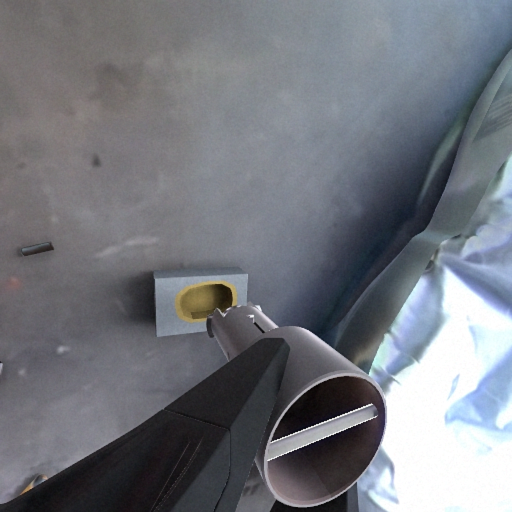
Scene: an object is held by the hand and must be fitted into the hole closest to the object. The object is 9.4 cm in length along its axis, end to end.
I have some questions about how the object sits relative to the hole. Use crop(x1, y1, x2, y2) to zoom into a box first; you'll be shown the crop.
crop(120, 222, 410, 512)
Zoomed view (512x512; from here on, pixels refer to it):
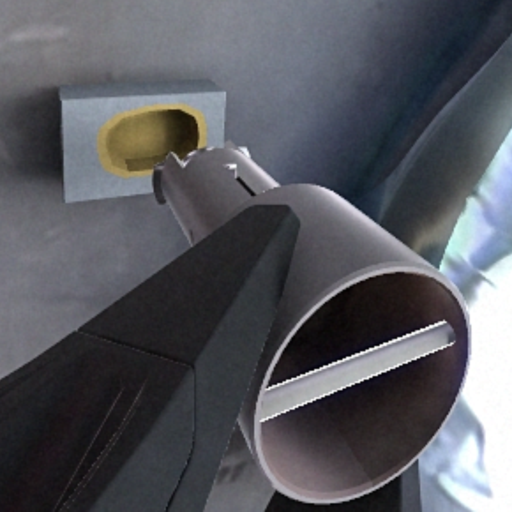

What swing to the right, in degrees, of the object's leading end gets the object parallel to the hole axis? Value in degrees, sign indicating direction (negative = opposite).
+1

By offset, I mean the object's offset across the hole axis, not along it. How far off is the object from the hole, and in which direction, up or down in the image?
2.8 mm down

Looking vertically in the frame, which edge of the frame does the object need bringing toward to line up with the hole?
The top edge

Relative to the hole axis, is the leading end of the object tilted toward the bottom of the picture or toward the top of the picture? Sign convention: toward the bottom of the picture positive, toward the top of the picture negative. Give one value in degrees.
+1

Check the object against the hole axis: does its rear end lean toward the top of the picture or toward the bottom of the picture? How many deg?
1° up
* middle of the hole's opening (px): (154,140)
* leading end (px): (201,172)
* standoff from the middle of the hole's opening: 28.6 mm
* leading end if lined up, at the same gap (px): (170,168)
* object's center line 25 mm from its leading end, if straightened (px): (225,205)
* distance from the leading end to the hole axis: 10.7 mm
